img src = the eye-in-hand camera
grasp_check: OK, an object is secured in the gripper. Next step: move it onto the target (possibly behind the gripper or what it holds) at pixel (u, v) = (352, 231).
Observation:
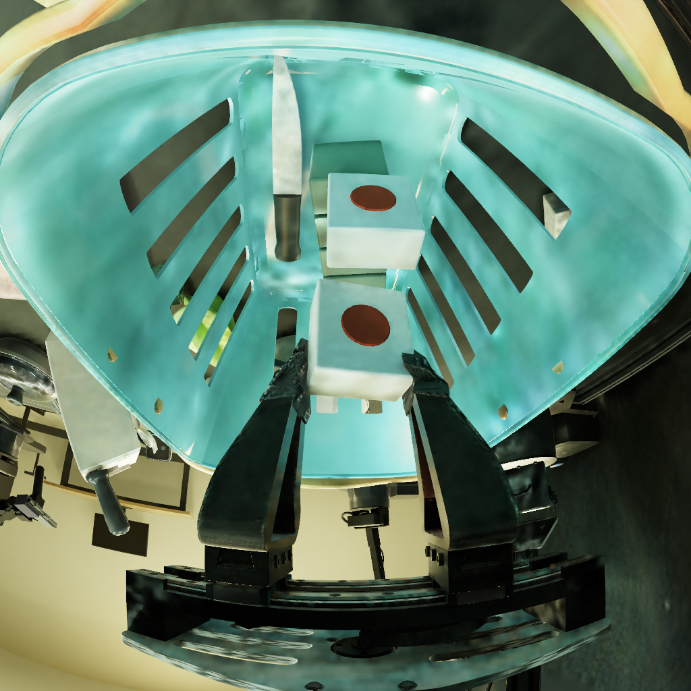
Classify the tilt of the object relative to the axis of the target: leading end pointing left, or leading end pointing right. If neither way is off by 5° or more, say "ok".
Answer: ok

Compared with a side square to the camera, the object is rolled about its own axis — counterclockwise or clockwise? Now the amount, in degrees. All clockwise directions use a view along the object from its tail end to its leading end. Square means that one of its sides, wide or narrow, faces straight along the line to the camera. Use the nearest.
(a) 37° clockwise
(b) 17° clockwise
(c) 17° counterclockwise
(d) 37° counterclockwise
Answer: b

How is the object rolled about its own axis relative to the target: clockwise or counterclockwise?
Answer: clockwise

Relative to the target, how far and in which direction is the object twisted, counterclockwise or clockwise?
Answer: It's twisted 17° clockwise.

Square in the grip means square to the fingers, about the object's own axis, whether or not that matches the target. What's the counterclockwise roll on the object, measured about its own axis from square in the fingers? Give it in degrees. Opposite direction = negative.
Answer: -18

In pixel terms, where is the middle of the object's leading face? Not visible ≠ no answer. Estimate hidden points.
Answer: [356, 300]

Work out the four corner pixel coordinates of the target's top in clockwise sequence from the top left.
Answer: [313, 218], [389, 214], [388, 245], [318, 248]

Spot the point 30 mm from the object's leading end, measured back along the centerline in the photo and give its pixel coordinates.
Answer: [359, 364]

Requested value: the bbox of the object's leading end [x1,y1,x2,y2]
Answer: [309, 277, 405, 320]

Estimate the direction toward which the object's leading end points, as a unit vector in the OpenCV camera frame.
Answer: [-0.02, -0.84, 0.54]

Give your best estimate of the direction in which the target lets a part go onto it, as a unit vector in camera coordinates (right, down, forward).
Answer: [-0.02, -0.85, 0.53]

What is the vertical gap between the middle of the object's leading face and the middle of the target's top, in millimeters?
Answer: 44.3 mm

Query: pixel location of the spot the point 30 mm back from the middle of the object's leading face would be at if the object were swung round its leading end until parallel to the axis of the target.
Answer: [359, 365]

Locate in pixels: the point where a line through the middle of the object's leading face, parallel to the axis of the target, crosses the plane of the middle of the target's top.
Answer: [352, 230]

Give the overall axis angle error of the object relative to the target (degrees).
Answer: 1°
